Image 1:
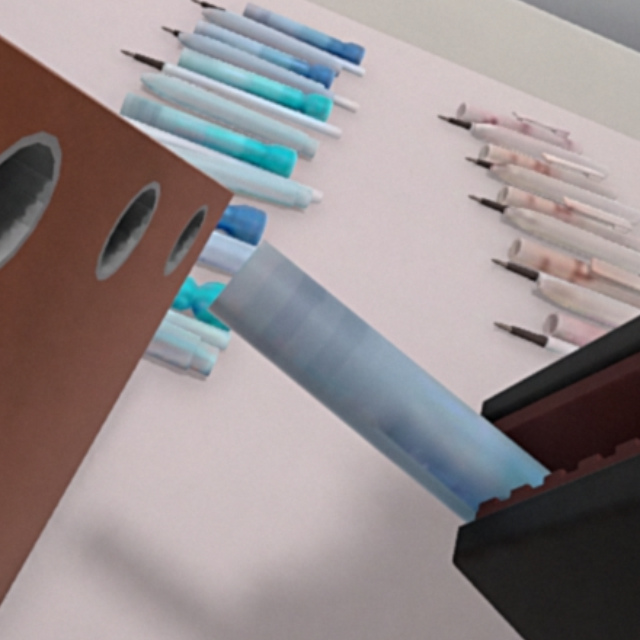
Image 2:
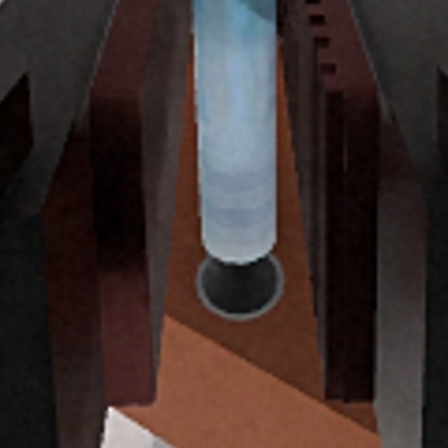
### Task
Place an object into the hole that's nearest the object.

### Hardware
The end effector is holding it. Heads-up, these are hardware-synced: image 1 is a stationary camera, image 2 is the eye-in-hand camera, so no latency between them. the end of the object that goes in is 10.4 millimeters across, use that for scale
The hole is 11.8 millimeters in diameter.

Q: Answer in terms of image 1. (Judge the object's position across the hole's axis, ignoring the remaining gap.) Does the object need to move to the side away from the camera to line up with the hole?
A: Yes
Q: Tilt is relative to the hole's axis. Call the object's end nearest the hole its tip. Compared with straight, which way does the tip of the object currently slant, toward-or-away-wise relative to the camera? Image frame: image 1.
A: Toward the camera
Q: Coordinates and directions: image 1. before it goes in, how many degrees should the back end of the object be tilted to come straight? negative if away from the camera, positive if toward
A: +7°
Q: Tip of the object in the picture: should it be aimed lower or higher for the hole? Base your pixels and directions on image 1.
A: lower
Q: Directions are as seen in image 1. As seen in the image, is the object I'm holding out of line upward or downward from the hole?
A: upward
